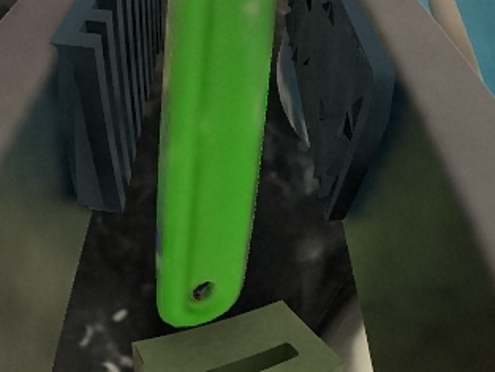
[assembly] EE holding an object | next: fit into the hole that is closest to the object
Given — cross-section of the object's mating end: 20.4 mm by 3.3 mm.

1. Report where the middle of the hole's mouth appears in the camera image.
[253, 364]
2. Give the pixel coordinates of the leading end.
[199, 320]
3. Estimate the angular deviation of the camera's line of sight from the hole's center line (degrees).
34°
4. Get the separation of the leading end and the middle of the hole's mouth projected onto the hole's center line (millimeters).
12.6 mm
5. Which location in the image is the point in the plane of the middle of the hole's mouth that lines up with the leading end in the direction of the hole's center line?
[197, 349]
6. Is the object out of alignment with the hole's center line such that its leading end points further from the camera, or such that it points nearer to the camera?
Nearer
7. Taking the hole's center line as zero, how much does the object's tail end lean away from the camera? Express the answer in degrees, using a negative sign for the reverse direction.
3
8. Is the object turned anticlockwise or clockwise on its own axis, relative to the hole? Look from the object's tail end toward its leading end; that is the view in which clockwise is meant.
Anticlockwise
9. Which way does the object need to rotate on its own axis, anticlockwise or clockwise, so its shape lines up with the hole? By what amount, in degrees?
Clockwise, 5°
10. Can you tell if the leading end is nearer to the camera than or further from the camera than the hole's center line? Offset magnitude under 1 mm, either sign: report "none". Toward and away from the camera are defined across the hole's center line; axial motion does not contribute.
Further
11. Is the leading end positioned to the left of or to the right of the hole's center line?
Left
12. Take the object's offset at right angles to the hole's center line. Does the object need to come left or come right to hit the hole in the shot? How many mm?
Right, 13.3 mm
